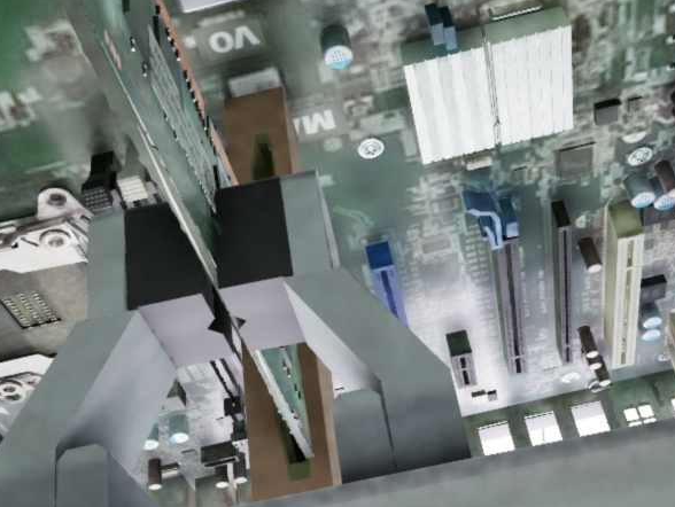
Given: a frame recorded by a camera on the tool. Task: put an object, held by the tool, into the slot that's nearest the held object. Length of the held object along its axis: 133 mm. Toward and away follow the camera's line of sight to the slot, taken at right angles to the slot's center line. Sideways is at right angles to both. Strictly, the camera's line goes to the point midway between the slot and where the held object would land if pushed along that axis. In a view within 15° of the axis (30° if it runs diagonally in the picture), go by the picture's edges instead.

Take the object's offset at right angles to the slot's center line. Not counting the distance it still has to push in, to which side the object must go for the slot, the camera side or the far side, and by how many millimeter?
To the far side, 3.1 mm.
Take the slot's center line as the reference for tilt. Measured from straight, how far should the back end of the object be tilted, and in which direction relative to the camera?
9°, away from the camera
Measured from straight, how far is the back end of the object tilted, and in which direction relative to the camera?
9°, toward the camera
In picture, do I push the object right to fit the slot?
No
